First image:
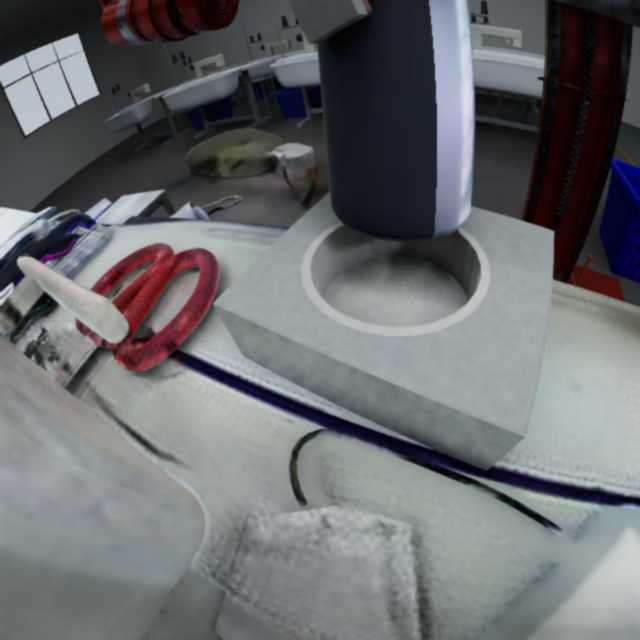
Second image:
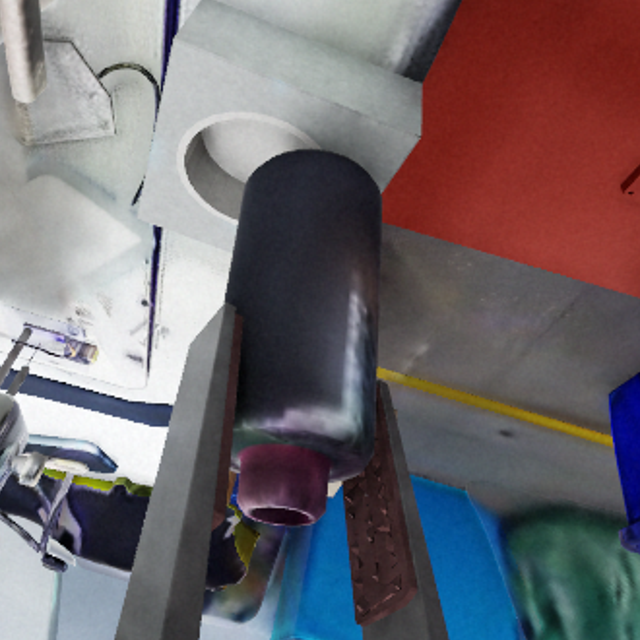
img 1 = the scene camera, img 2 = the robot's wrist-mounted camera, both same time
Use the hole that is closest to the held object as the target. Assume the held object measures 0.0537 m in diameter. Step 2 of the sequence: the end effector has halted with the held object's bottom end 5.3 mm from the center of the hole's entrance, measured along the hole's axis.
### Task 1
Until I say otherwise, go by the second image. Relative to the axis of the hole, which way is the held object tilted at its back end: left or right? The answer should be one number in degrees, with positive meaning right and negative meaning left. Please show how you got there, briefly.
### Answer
Leading end at [312, 196]
50 mm back along its center line: [302, 308]
If it were straight, that would be at [288, 305]
The difference has a component of 13.9 px right
At about 3.09 px/mm, that's 13.9 / 3.09 = 4.5 mm
Its back end leans asin(4.5 / 50) = 5° that way, so its leading end points left
=> 5
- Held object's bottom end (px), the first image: [400, 208]
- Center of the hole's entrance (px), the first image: [395, 258]
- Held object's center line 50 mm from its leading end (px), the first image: [397, 79]
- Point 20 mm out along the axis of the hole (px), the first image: [394, 208]
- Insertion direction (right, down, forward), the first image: [0.16, 0.64, 0.75]
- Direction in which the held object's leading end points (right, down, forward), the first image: [0.13, 0.70, 0.70]
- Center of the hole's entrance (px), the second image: [254, 177]
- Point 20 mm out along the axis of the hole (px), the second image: [242, 213]
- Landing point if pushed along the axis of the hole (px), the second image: [314, 186]
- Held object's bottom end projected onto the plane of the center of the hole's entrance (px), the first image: [401, 220]

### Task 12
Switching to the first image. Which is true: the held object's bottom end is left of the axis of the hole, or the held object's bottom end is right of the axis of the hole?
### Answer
Right

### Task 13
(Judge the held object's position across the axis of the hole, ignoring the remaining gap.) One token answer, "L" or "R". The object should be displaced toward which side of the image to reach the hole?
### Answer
L

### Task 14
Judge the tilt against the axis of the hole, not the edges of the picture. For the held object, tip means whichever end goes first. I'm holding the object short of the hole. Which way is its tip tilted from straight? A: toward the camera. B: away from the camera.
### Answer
A

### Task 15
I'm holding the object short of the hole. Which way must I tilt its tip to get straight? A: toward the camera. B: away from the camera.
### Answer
B

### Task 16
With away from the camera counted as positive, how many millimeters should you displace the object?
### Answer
-24.6 mm
